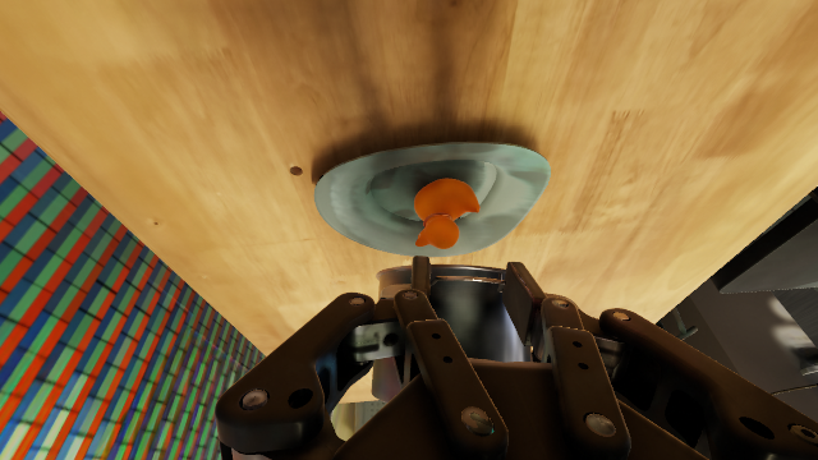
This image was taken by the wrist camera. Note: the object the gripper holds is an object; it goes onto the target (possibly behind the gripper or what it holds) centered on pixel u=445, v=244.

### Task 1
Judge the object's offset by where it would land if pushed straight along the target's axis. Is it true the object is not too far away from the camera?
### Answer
Yes

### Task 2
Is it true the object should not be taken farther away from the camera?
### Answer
No

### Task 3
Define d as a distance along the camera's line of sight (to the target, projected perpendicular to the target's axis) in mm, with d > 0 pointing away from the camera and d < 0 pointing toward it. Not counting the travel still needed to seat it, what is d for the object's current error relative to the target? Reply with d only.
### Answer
-8.8

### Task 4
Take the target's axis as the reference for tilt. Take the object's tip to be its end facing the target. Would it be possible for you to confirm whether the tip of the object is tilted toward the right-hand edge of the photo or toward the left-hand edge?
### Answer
It is tilted toward the right-hand edge.

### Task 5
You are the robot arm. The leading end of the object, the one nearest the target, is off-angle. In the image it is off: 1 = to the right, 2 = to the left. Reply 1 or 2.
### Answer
1

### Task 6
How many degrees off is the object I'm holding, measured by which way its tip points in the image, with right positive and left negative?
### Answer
10.6°

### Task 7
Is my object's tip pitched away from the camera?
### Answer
No.
